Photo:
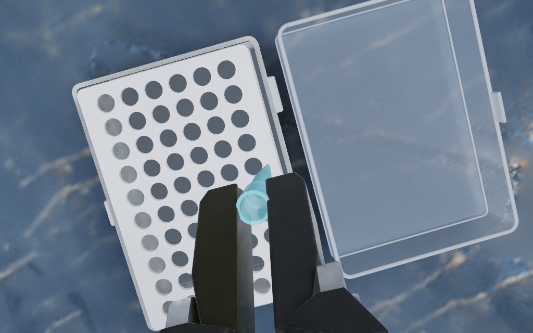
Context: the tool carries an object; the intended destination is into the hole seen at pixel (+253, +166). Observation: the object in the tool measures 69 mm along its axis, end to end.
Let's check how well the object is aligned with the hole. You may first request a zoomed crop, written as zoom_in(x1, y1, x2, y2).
zoom_in(220, 120, 320, 220)
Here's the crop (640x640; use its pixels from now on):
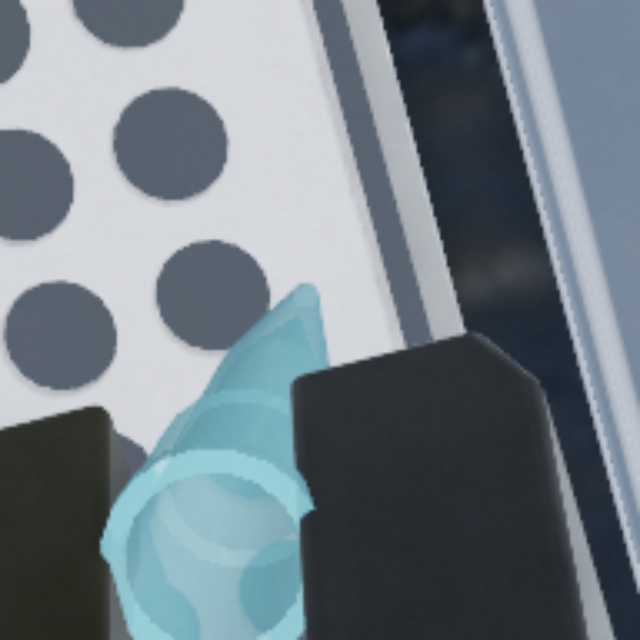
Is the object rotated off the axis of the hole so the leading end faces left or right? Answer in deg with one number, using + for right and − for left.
1.5
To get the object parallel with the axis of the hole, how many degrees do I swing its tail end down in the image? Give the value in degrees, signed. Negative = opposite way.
0.5
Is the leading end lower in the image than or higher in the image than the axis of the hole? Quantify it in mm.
Higher, 3.4 mm
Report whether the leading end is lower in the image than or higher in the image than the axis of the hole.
Higher
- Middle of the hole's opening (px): [211, 298]
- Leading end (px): [305, 295]
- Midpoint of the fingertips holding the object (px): [246, 501]
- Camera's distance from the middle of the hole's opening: 22.8 cm
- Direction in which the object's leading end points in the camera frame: [0.06, -0.15, 0.99]
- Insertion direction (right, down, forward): [0.03, -0.16, 0.99]
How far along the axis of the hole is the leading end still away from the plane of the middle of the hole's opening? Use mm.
Unclear from nearly end-on: probably 15 to 39 mm. A look from the side would settle it.
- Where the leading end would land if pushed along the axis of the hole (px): [314, 249]
